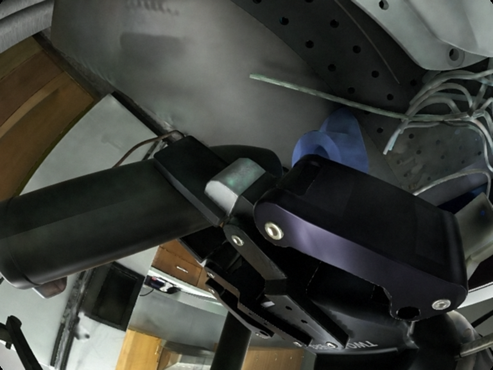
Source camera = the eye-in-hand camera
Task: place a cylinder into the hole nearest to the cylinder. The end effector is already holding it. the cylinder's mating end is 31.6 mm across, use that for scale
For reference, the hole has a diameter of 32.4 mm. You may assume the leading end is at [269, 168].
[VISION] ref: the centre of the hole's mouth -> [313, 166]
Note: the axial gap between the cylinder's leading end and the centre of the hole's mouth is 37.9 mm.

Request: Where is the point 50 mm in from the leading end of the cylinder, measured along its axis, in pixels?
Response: [193, 190]
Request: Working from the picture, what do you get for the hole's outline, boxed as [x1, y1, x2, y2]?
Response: [298, 143, 330, 188]
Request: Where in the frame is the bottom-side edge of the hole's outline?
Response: [314, 188]
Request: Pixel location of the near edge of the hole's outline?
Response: [330, 165]
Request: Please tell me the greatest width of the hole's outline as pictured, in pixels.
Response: 45 px
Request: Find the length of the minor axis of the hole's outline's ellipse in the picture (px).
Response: 32 px
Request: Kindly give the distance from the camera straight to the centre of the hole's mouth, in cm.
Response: 15.3 cm
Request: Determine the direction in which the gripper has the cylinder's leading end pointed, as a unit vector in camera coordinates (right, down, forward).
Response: [0.80, -0.25, 0.54]
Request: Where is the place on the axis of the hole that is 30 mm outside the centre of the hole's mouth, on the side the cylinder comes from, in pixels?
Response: [280, 168]
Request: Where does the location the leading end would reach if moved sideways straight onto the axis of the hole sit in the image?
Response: [270, 168]
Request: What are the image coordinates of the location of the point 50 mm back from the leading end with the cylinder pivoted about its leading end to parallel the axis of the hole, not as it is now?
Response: [187, 174]
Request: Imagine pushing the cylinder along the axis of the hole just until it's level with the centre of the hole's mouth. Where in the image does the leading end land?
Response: [313, 165]
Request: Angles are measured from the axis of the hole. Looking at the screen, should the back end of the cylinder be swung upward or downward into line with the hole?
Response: upward
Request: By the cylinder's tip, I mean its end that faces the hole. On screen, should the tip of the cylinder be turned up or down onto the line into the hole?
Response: down
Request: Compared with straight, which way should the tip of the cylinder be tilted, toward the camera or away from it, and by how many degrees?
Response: Toward the camera, 8°
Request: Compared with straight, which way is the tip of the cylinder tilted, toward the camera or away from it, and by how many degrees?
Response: Away from the camera, 8°
